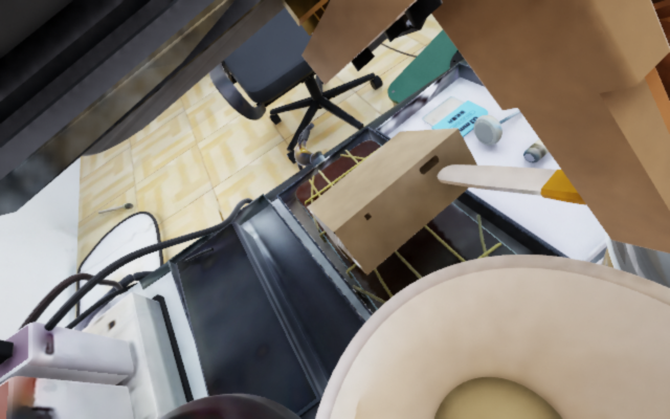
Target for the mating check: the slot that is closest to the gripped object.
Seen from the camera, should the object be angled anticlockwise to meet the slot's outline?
No
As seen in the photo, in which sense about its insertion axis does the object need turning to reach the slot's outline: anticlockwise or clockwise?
clockwise
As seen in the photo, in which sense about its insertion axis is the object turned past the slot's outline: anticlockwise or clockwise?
anticlockwise
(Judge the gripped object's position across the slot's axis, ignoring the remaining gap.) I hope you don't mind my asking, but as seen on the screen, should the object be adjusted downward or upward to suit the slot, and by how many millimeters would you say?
Upward, 2.8 mm
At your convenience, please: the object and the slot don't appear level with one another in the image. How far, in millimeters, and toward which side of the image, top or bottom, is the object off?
Toward the bottom, 2.8 mm
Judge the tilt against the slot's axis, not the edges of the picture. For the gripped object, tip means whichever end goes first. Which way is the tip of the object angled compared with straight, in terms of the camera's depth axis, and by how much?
Away from the camera, 2°
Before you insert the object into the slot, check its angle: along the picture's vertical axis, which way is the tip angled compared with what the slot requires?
Down
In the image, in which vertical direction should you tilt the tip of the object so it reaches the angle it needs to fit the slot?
Up
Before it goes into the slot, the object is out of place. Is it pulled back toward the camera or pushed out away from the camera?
Pushed out
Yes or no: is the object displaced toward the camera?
No
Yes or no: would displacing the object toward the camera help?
Yes
